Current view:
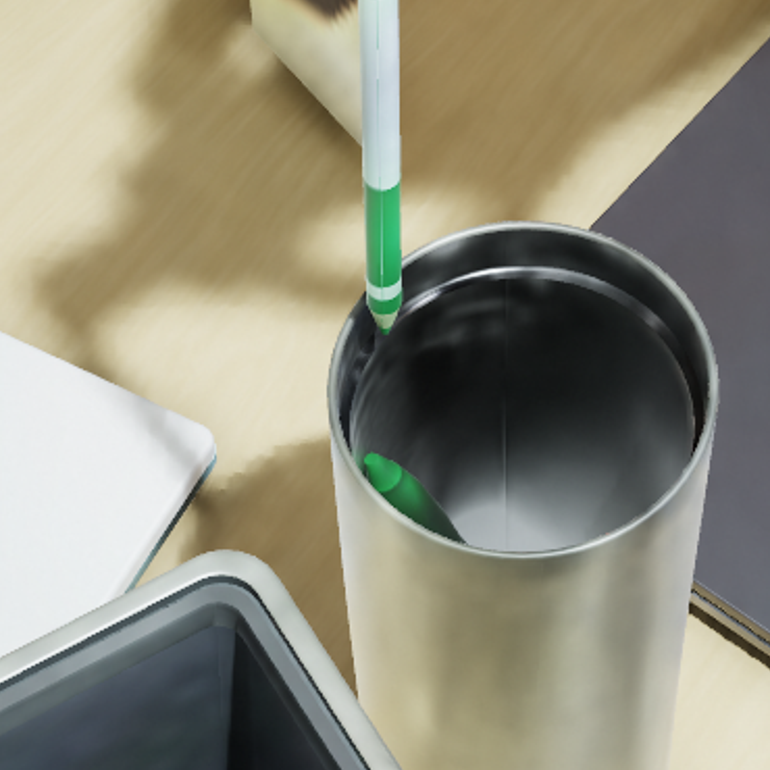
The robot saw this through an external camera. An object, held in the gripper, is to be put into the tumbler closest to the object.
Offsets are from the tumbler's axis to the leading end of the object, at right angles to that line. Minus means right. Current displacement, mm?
27.7 mm

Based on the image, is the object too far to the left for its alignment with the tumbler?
Yes

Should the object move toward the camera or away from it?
toward

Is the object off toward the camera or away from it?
away
